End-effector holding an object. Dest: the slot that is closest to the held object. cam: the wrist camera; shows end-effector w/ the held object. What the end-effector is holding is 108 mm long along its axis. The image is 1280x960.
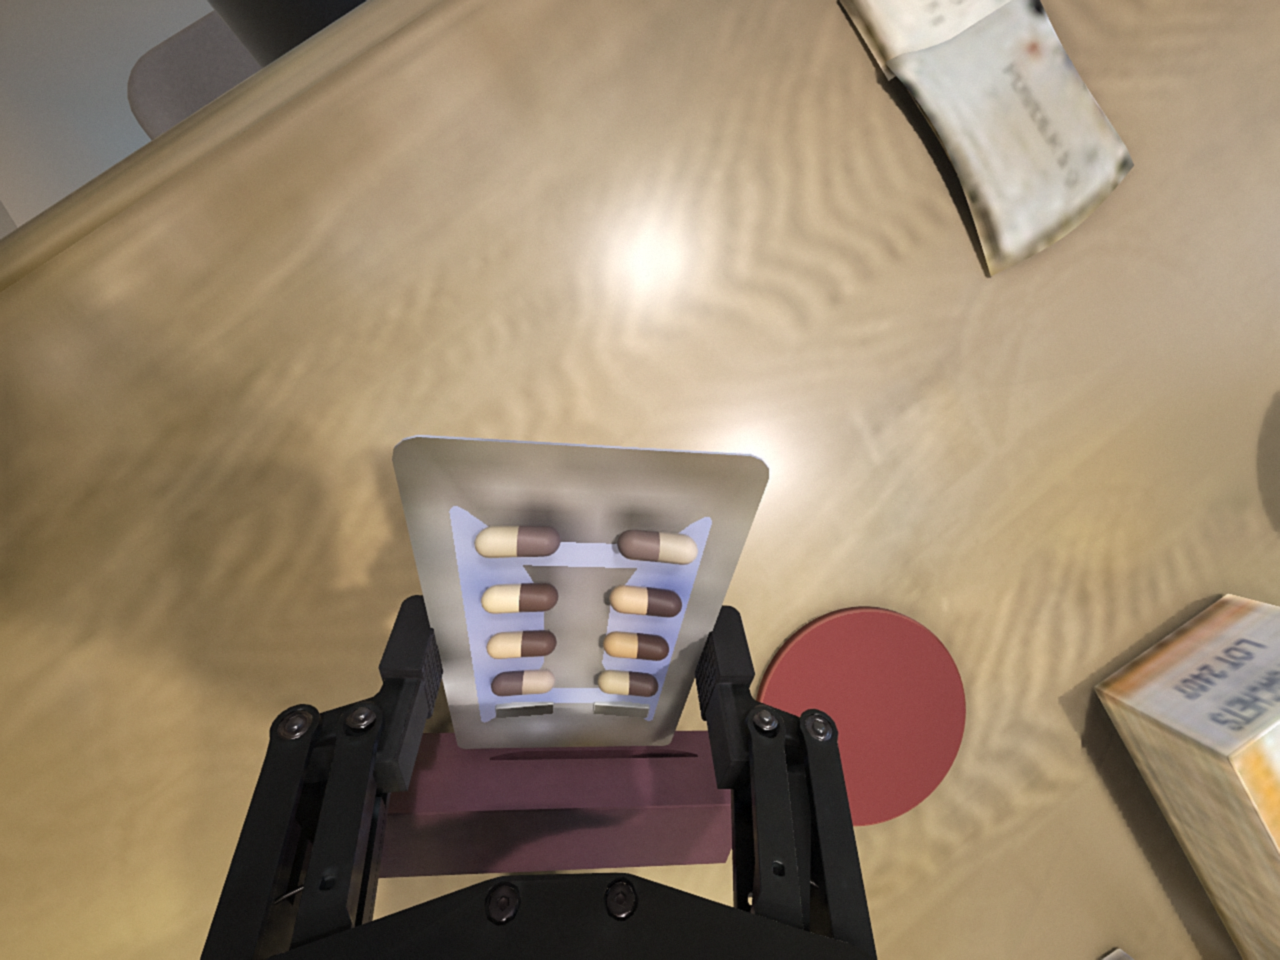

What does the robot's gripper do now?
Tilt the object's rear end 10° away from the viewer, pivoting on its leading end. Move the object 8.6 mm to the right. Then push it straight in.

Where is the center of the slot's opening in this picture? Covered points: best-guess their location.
[596, 754]

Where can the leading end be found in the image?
[566, 747]

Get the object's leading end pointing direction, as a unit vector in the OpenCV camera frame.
[-0.12, 0.75, 0.65]

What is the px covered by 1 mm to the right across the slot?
3.5

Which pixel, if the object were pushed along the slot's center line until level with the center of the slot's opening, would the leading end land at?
[566, 753]

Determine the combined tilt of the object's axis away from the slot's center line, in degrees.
10°
